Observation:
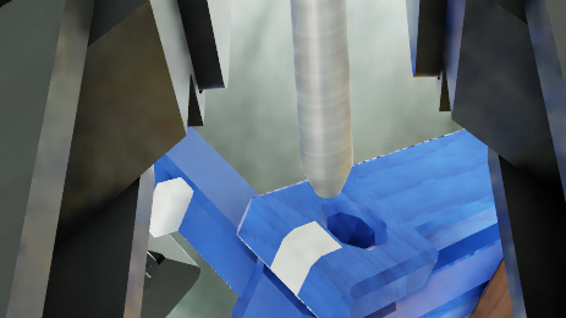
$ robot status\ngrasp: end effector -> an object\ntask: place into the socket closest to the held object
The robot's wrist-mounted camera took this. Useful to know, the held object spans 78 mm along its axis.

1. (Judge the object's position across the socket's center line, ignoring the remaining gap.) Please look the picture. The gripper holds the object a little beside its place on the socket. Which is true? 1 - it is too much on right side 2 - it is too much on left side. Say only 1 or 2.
2
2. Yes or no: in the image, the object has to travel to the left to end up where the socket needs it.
No
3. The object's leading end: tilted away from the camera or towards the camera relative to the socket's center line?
away
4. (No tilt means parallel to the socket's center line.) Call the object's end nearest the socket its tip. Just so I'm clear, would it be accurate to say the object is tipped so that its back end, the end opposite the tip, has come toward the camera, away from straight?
Yes
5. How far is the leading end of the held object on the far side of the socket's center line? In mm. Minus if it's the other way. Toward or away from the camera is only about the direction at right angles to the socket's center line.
-9
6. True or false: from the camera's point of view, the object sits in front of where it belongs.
True
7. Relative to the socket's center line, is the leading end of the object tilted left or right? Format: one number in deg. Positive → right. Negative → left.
23
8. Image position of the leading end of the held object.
(328, 192)
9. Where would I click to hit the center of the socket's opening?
(353, 224)
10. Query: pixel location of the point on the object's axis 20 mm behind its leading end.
(320, 38)
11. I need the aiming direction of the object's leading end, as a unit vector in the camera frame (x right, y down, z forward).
[0.00, 0.91, 0.42]
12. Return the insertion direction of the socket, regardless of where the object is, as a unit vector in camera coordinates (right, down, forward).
[-0.40, 0.84, 0.35]
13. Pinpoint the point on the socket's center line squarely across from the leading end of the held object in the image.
(379, 173)
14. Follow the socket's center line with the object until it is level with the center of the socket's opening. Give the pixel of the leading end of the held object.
(302, 246)
